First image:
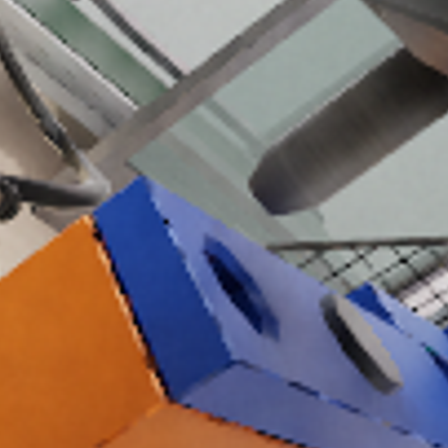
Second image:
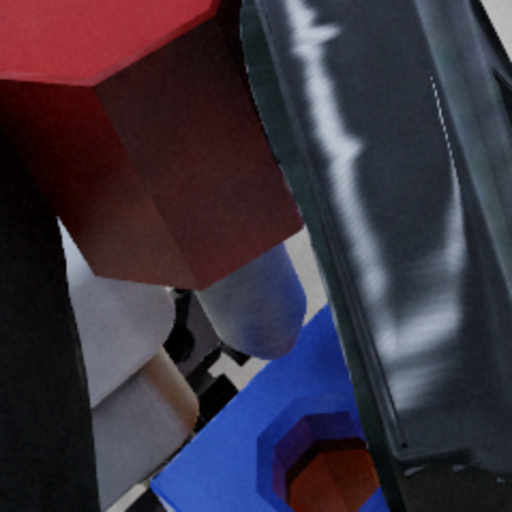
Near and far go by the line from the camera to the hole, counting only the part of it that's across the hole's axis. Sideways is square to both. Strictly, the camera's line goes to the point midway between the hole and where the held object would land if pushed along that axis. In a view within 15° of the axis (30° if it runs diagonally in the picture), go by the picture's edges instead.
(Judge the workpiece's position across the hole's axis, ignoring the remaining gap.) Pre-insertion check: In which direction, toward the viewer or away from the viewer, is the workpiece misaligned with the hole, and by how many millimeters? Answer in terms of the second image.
Away from the viewer, 8 mm

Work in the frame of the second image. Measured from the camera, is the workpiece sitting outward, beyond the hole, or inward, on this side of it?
Outward
